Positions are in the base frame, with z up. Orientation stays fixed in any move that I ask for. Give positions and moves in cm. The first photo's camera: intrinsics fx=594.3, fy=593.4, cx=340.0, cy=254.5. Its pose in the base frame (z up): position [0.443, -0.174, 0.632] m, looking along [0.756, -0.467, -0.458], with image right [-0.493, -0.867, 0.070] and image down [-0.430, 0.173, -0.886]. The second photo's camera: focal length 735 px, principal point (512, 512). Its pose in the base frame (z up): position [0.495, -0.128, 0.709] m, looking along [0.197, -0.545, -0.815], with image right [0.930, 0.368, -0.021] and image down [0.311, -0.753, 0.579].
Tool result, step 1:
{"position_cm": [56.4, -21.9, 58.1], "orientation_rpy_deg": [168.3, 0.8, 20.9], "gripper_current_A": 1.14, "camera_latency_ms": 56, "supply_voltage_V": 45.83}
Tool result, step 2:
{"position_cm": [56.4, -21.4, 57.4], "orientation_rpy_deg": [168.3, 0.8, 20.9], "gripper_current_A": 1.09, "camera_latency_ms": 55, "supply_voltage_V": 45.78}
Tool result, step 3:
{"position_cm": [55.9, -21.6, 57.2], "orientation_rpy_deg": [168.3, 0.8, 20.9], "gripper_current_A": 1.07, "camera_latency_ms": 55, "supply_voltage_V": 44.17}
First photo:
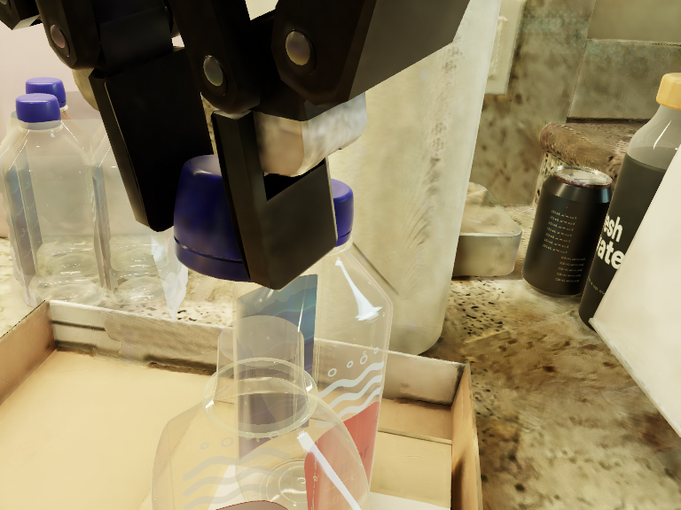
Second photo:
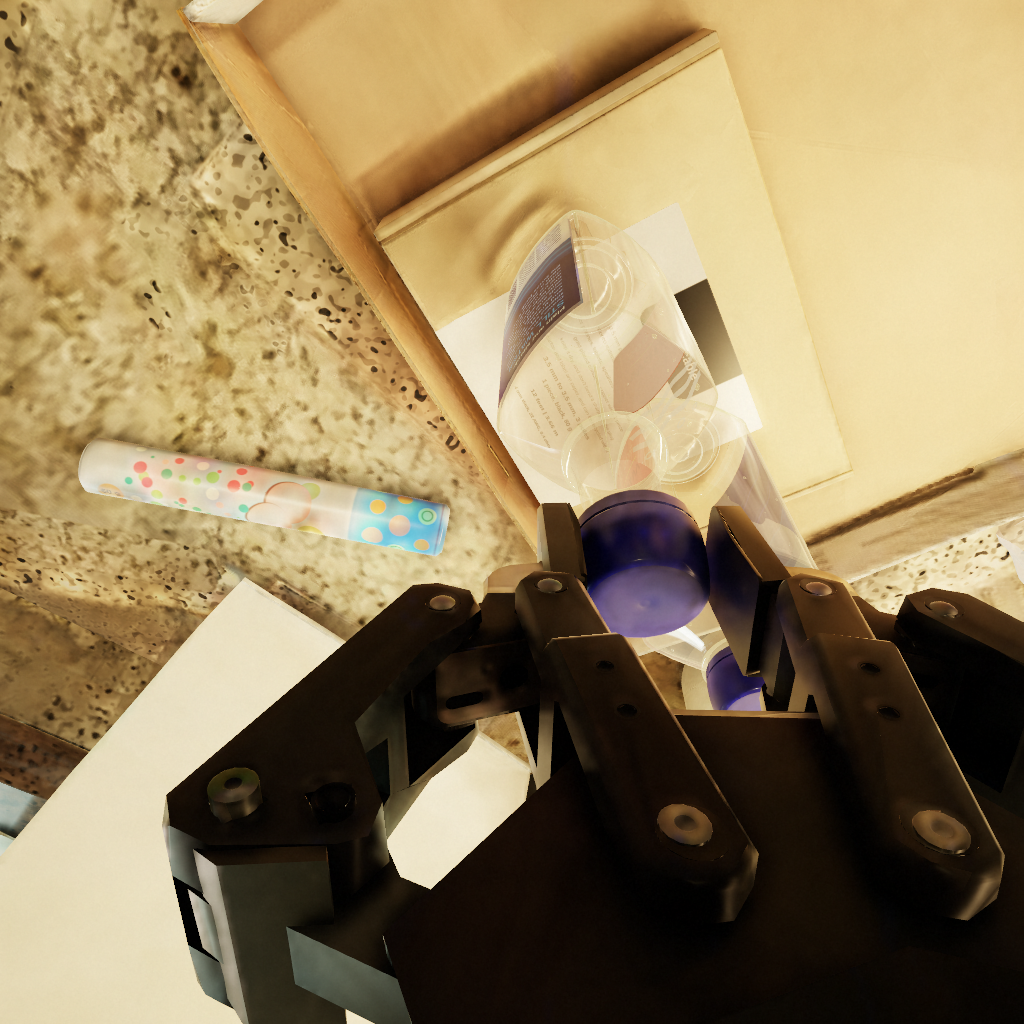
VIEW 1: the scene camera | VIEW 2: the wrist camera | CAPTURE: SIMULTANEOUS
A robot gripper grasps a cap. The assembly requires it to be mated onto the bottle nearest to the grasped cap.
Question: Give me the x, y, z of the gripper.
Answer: [55.9, -21.6, 57.2]
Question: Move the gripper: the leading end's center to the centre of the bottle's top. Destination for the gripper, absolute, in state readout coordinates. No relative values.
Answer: [56.2, -22.3, 54.5]
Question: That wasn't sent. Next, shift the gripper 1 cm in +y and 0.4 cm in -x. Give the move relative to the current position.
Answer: [-0.4, 1.0, 0.0]
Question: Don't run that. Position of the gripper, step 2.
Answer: [56.4, -21.4, 57.4]
